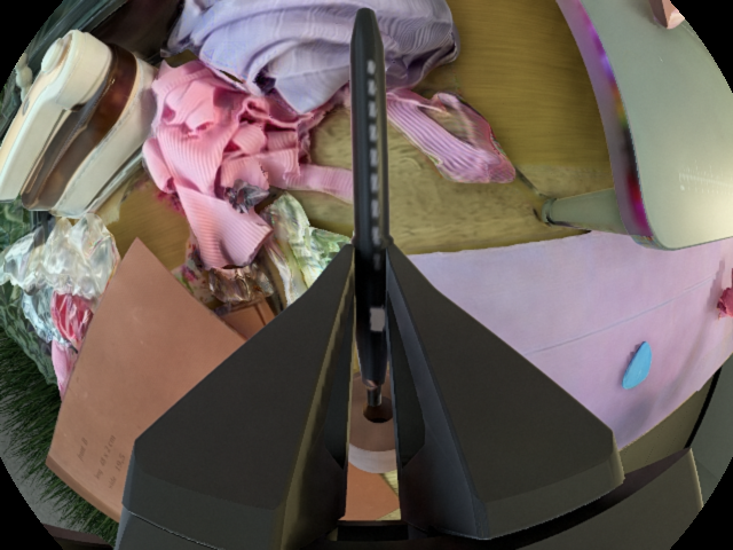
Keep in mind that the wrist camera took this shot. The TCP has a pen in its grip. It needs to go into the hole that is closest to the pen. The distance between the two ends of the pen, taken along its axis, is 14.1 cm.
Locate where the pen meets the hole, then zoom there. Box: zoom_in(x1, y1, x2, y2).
zoom_in(300, 300, 440, 440)
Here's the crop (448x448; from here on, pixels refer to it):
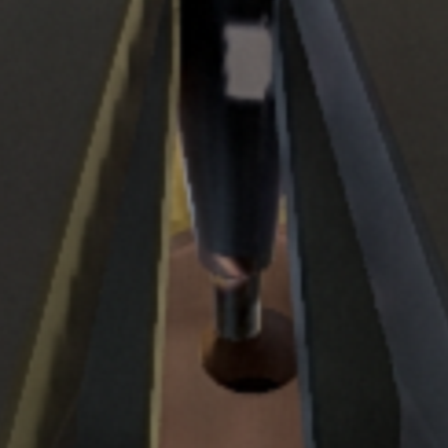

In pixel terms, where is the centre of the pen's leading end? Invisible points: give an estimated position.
[237, 325]

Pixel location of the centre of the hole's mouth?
[252, 349]

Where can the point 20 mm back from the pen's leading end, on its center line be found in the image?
[235, 196]

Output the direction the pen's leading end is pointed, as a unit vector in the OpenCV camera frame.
[0.03, 0.95, 0.30]

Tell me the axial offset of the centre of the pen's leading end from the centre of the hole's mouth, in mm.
2.5

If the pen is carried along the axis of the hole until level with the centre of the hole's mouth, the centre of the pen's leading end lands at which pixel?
[237, 335]

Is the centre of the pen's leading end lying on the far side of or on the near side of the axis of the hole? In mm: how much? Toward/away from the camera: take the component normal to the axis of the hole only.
2.0 mm to the far side

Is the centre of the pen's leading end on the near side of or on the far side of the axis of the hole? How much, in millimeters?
2.0 mm to the far side

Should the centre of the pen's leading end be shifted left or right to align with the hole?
Right

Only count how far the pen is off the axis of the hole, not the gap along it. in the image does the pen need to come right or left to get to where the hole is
right

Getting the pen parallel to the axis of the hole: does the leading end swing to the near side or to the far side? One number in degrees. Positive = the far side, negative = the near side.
16

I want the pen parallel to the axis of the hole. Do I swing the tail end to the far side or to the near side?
Near side

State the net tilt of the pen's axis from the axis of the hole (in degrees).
16
